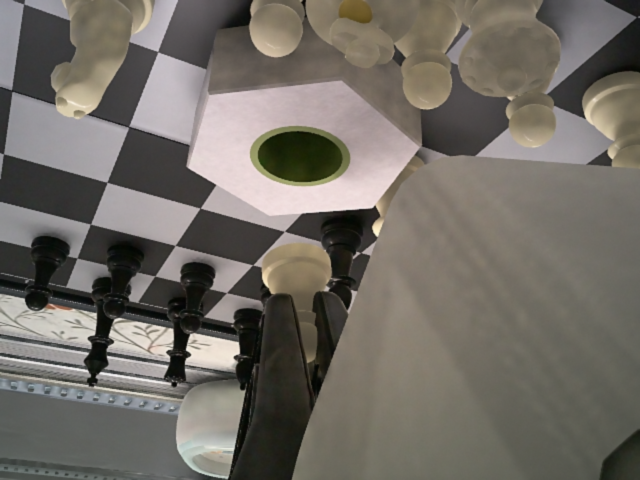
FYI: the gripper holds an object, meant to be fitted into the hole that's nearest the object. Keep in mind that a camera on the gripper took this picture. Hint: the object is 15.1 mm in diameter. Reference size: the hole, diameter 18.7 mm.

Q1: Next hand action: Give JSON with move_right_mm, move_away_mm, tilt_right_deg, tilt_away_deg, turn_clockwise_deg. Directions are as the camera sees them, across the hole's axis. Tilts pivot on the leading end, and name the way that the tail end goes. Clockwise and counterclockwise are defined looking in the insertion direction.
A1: {"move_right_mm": -0.5, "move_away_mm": -10.7, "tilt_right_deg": -6, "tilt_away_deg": 8, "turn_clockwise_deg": 0}

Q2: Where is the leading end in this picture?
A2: [296, 262]

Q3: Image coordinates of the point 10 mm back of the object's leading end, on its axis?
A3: [298, 301]

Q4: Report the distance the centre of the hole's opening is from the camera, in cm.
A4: 14.9 cm

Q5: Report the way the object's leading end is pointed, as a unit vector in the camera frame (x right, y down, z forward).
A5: [-0.08, -0.80, 0.60]

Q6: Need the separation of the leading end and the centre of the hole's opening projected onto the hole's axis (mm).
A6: 20.4

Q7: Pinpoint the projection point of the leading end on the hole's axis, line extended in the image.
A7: [295, 238]

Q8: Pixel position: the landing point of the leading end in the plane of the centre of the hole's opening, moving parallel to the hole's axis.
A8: [300, 185]
